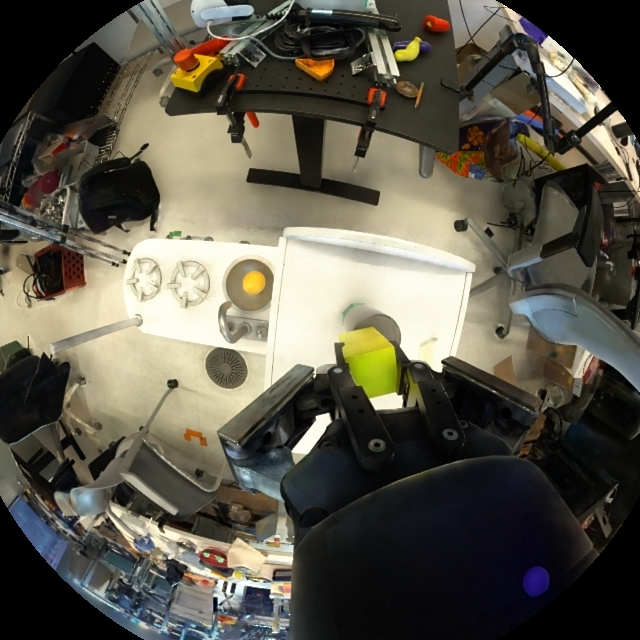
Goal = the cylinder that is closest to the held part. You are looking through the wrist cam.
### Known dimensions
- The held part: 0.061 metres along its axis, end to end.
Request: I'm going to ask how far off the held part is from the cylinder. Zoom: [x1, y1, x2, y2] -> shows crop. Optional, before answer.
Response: [260, 260, 420, 420]
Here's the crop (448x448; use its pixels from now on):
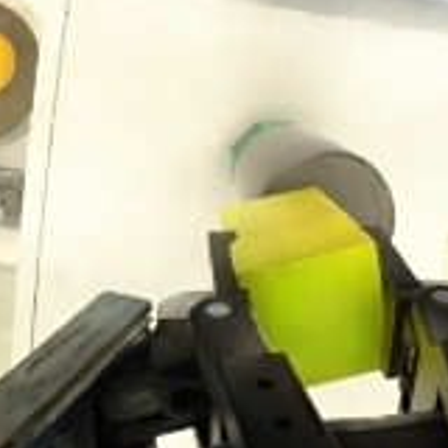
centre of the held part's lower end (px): (276, 245)
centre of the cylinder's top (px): (328, 225)
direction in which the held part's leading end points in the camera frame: [0.00, -0.16, 0.99]
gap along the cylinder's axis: 4 mm
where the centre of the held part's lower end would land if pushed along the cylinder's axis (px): (274, 242)
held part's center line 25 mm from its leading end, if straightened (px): (292, 275)
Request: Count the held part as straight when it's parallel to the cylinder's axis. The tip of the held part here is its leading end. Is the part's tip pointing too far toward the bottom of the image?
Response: Yes
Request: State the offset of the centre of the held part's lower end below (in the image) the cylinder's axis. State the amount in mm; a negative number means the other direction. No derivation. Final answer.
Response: 5
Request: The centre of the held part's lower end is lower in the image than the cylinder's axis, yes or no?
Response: yes
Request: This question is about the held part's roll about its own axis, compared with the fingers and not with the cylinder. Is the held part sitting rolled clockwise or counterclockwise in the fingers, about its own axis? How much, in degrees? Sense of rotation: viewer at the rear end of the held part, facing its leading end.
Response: 11° counterclockwise
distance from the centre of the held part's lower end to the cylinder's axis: 17 mm
